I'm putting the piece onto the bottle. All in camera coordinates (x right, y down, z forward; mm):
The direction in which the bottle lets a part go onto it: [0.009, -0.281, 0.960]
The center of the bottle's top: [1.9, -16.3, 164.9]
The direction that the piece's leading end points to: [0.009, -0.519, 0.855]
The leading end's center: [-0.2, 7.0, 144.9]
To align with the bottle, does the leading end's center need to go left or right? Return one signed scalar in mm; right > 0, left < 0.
1.9
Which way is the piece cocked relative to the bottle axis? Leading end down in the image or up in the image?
up
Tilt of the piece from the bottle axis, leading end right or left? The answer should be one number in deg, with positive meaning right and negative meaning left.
0
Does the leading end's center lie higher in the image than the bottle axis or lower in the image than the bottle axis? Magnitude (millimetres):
16.7 mm lower
